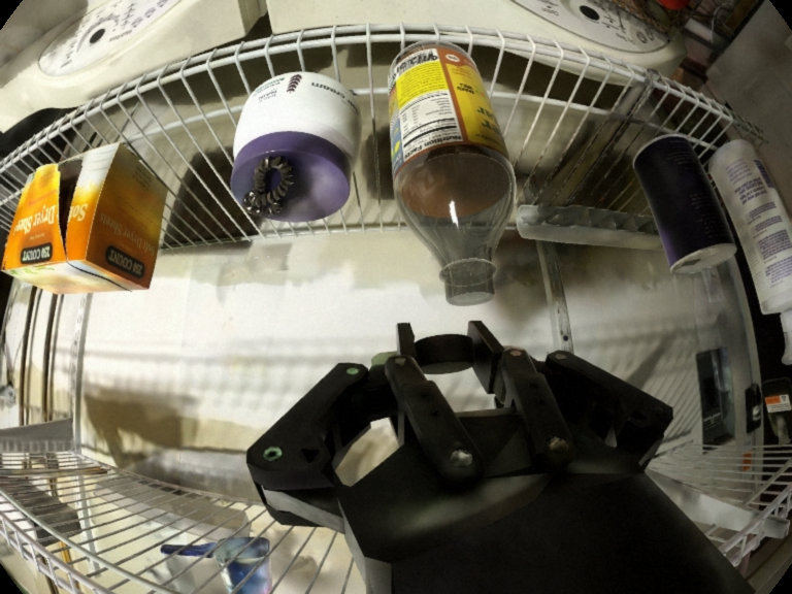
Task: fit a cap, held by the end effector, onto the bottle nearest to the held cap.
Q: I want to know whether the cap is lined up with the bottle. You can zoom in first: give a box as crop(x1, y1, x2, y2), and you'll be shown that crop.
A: crop(360, 240, 540, 420)
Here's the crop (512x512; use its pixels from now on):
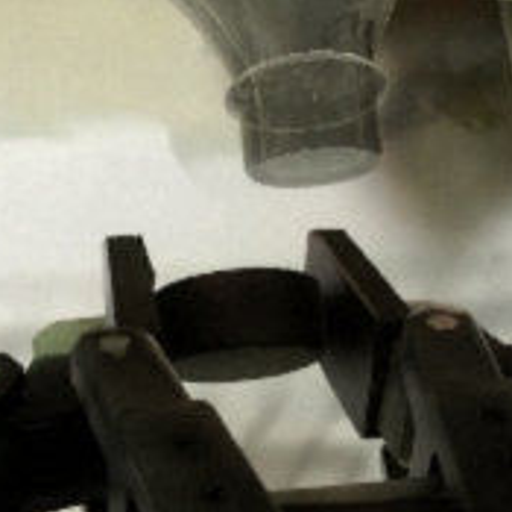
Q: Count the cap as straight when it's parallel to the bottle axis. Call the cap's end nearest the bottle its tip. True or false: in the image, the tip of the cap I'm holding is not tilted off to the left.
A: False
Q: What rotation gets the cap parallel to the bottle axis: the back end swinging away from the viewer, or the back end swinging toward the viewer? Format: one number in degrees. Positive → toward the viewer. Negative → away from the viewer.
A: -7
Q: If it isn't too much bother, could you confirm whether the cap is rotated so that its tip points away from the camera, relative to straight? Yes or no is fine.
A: Yes
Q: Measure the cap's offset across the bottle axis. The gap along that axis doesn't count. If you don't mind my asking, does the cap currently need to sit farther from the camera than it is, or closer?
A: closer
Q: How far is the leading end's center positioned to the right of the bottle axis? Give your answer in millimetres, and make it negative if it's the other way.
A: -15.6
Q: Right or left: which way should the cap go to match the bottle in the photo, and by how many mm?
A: Right, 15.6 mm
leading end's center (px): (234, 294)
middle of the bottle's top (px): (314, 169)
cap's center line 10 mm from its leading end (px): (239, 350)
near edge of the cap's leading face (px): (227, 268)
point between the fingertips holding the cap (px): (224, 280)
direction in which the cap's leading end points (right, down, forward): [-0.05, -0.90, 0.43]
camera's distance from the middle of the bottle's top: 16.1 cm
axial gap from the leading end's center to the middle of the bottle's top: 19.1 mm
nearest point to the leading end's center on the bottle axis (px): (325, 280)
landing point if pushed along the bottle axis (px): (227, 189)
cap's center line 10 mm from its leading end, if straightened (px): (238, 351)
